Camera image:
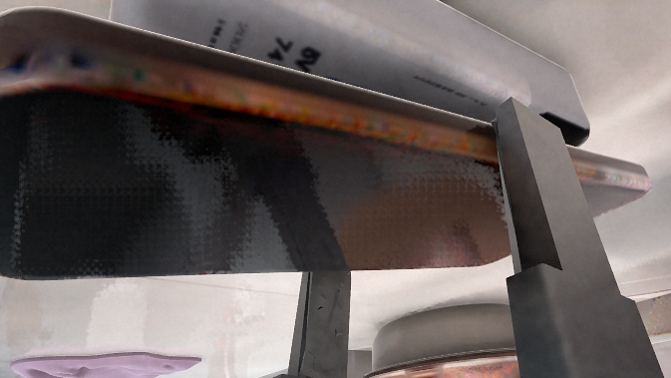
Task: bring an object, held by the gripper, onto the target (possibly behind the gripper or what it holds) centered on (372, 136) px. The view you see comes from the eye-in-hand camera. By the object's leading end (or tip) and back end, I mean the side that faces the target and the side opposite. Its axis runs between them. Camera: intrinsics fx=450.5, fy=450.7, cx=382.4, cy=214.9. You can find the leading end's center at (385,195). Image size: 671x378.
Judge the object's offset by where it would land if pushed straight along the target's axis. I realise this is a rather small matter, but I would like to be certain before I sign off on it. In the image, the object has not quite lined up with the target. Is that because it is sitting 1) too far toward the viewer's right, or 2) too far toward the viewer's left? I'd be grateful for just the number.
1
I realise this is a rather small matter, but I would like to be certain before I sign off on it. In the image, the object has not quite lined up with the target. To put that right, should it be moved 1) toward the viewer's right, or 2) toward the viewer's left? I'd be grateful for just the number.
2
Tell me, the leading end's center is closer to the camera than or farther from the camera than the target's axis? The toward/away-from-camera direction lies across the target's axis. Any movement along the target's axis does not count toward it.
closer
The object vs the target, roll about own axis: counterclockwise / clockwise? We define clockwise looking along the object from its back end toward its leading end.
clockwise
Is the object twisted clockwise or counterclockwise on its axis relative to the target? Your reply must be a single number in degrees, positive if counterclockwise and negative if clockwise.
-2
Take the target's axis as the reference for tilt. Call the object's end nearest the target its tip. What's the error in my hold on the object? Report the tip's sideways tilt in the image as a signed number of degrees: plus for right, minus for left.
-6°
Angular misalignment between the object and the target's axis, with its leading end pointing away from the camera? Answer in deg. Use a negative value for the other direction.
-5
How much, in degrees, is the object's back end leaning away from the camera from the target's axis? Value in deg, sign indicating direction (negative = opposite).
5
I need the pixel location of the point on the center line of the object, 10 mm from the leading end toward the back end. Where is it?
(392,229)
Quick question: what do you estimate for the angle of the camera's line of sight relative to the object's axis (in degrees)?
67°
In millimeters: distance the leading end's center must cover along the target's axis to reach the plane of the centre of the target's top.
25.5 mm
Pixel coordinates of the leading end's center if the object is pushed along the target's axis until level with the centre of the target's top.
(375,121)
